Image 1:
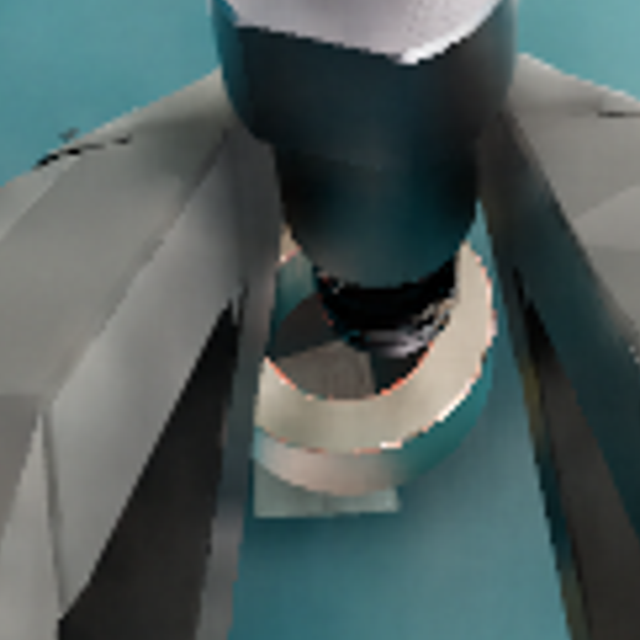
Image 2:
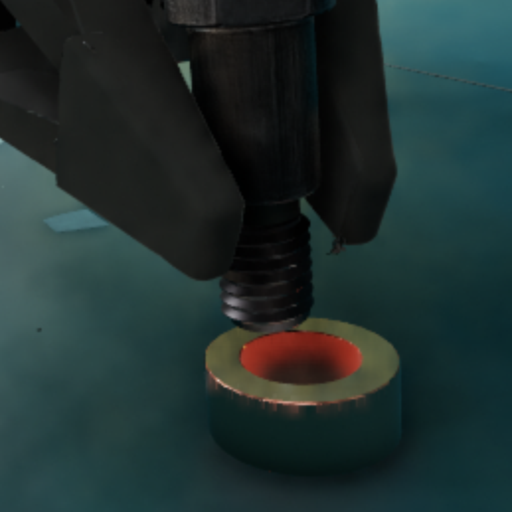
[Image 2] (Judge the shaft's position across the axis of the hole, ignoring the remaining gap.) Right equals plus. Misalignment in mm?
-4.1 mm

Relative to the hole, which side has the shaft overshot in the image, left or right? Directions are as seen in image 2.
Left

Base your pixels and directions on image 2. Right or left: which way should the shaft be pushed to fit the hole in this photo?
It should be pushed to the right.
